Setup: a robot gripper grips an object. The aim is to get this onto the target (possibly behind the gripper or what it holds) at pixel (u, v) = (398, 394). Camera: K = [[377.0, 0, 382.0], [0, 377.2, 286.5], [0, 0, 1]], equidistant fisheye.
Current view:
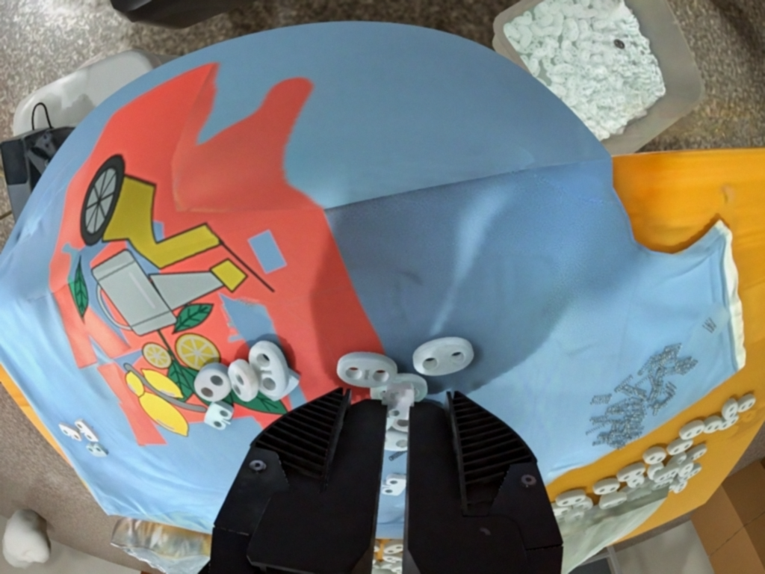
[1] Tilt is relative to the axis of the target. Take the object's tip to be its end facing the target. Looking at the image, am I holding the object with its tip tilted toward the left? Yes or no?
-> No

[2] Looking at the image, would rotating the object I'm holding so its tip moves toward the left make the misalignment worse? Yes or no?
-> No

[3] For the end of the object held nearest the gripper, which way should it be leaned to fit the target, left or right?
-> right
